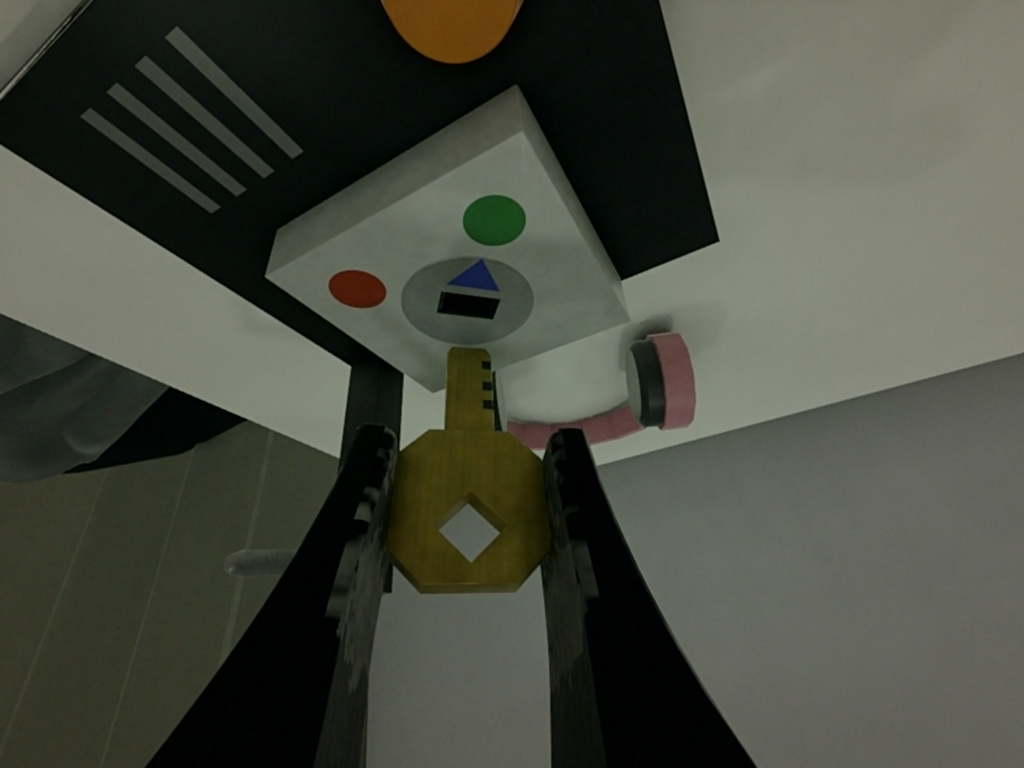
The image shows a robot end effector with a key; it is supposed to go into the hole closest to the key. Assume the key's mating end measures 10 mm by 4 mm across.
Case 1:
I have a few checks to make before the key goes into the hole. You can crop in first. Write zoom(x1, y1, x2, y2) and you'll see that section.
zoom(330, 240, 600, 510)
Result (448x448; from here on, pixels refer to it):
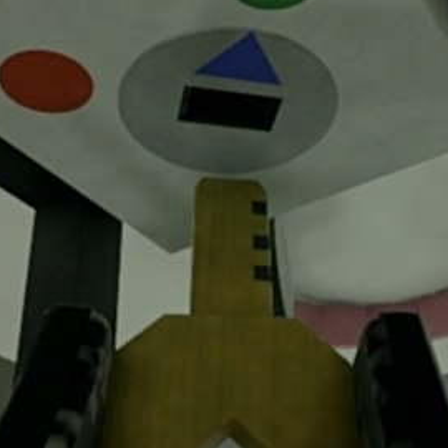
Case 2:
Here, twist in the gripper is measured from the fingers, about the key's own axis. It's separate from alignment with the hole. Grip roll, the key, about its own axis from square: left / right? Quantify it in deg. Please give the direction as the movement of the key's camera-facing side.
3° right
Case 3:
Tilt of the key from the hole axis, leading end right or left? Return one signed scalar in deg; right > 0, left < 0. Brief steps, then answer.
Leading end at (229, 182)
30 mm back along its center line: (230, 368)
If it were straight, that would be at (234, 382)
The difference has a component of 3.6 px left
At about 8.4 px/mm, that's 3.6 / 8.4 = 0.4 mm
Its tail end leans asin(0.4 / 30) = 1° that way, so its leading end points right
=> 1
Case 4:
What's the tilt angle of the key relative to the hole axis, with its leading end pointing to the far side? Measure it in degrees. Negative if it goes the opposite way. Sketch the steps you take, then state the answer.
Leading end at (229, 182)
30 mm back along its center line: (230, 368)
If it were straight, that would be at (234, 382)
The difference has a component of 12.4 px to the near side
At about 3.27 px/mm, that's 12.4 / 3.27 = 3.8 mm
Its tail end leans asin(3.8 / 30) = 7° that way, so its leading end points to the far side
=> 7
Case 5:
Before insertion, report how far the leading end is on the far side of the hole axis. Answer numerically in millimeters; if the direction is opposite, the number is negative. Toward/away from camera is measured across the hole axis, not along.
7.9
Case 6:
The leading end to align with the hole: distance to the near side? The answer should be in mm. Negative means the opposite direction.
7.9
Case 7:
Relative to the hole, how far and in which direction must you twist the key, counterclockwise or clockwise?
Twist it 6° clockwise.
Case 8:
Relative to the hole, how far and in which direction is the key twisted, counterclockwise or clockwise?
It's twisted 6° counterclockwise.
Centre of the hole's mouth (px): (229, 109)
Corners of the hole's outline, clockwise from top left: (188, 89), (277, 100), (267, 128), (182, 118)
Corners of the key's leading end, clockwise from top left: (198, 173), (262, 177), (260, 191), (196, 187)
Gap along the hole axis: 6.5 mm
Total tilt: 7°
